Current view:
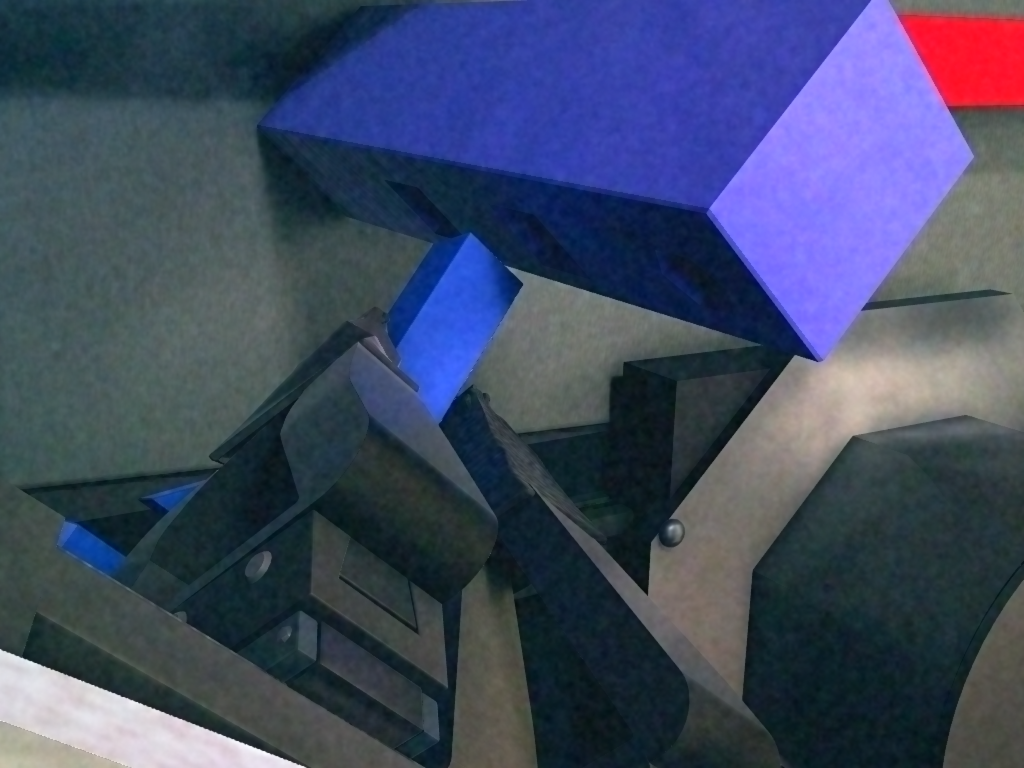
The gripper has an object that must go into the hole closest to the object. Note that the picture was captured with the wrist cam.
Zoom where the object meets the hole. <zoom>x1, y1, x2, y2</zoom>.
<zoom>350, 80, 630, 360</zoom>
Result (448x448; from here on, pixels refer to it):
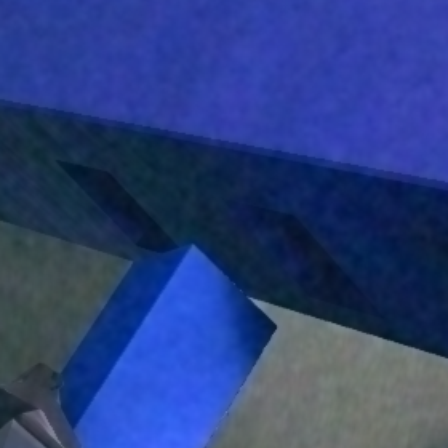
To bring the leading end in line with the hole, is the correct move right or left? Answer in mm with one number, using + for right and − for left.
6
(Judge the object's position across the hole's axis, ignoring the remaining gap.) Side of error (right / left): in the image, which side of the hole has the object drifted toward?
Left
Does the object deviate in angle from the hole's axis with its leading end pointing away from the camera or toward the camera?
Away
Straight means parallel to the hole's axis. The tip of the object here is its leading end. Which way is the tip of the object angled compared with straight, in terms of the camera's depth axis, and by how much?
Away from the camera, 15.8°
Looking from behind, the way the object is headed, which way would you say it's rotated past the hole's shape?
Counterclockwise.
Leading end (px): [205, 293]
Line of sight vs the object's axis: 61.3°
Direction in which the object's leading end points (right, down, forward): [0.46, -0.79, 0.42]
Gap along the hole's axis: 10 mm
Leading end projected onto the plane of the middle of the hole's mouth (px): [261, 225]
